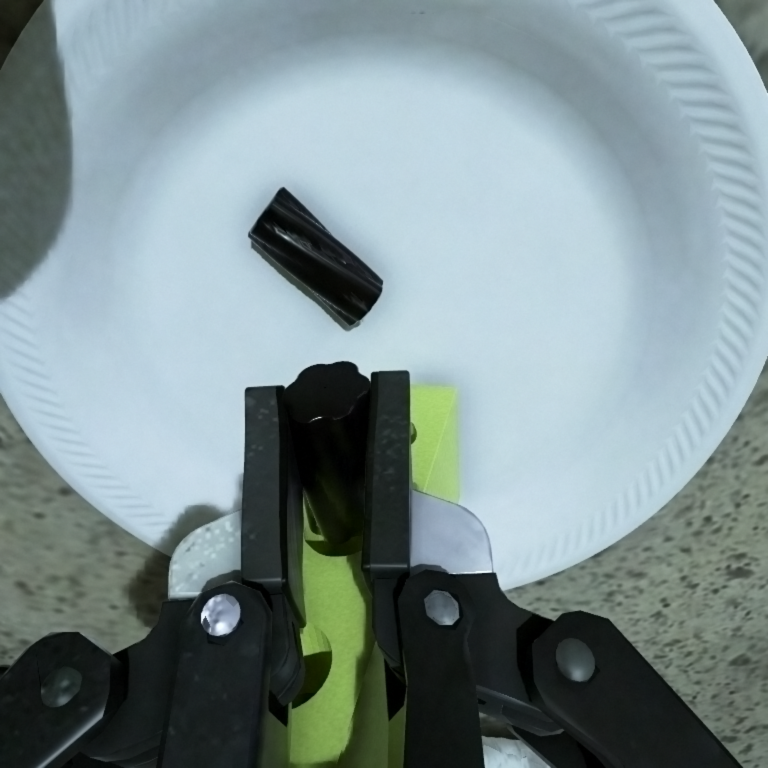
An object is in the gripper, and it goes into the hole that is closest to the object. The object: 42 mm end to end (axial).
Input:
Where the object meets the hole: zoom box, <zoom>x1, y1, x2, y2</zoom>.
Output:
<zoom>130, 310, 490, 670</zoom>
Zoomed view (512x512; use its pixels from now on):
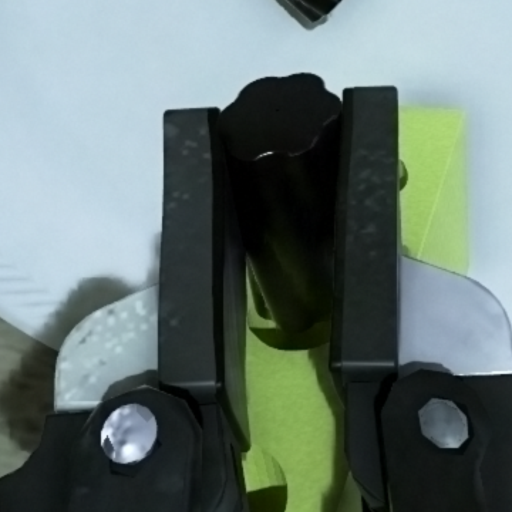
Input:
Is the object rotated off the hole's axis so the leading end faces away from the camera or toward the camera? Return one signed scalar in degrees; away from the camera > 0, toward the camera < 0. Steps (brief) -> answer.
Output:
Leading end at (304, 292)
30 mm back along its center line: (281, 169)
If it were straight, that would be at (278, 137)
The difference has a component of 27.7 px toward the camera
At about 4.08 px/mm, that's 27.7 / 4.08 = 6.8 mm
Its back end leans asin(6.8 / 30) = 13° that way, so its leading end points away from the camera
So: 13
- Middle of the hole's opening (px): (303, 306)
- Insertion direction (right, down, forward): [0.09, 0.85, 0.53]
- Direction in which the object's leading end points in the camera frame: [0.05, 0.71, 0.70]
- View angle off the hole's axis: 45 deg
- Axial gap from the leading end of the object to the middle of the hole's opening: 3.0 mm
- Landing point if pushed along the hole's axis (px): (306, 306)
